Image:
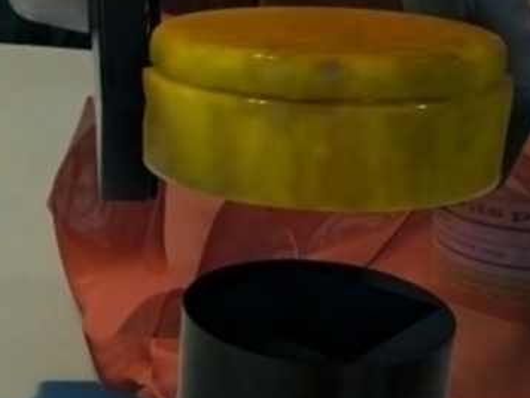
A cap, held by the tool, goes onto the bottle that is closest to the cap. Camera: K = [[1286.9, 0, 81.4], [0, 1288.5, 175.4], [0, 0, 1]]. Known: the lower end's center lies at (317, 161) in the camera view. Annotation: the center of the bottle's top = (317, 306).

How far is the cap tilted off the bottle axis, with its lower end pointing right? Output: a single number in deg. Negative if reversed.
1
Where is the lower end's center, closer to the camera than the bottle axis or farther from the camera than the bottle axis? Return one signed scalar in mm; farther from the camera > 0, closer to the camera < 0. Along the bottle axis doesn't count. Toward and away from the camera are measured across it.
2
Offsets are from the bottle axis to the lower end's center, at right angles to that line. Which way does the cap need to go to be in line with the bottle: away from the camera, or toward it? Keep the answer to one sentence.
It needs to go toward the camera.
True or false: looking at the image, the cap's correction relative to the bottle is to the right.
True
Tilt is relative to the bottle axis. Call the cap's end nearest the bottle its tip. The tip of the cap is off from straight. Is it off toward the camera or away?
toward
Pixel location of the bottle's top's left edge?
(182, 294)
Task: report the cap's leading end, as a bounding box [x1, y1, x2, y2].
[144, 122, 499, 212]
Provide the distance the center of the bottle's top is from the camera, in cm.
15.4 cm
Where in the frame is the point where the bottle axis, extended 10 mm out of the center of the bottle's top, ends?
(323, 226)
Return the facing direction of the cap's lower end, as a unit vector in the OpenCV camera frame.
[-0.01, 0.96, 0.26]
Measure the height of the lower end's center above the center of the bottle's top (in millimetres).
17 mm
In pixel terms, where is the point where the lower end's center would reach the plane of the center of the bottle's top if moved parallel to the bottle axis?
(307, 299)
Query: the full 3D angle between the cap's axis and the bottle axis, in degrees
2°
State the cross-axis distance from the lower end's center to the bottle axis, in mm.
2 mm
